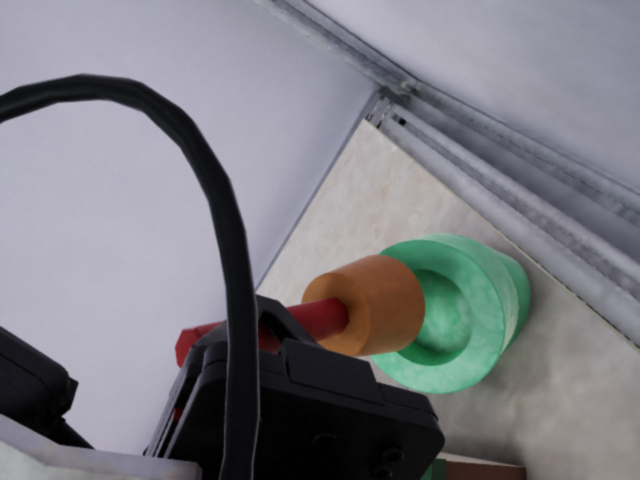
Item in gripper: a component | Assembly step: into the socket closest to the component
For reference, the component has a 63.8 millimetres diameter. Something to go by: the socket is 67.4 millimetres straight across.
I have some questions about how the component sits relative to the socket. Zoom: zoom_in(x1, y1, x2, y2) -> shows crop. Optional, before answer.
zoom_in(160, 100, 540, 480)
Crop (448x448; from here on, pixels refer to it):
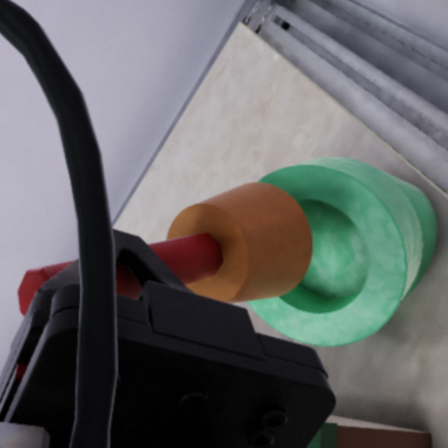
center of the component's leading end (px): [258, 239]
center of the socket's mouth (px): [309, 256]
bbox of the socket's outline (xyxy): [256, 199, 368, 313]
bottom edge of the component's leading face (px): [255, 296]
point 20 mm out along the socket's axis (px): [296, 265]
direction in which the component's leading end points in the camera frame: [0.59, -0.02, 0.80]
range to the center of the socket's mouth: 32.3 cm
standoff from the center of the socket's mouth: 28 mm
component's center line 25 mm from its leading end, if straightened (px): [238, 250]
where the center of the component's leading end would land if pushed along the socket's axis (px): [278, 229]
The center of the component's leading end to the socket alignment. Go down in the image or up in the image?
down
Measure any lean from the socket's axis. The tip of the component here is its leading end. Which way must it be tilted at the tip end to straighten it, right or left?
left
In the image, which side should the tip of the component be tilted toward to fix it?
Left
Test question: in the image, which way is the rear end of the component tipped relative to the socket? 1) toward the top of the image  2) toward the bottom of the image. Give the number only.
1
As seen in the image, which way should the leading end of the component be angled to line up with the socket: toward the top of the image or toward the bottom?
top
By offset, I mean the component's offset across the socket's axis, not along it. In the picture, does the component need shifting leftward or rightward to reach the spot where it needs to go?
It needs shifting rightward.
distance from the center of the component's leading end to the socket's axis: 24 mm
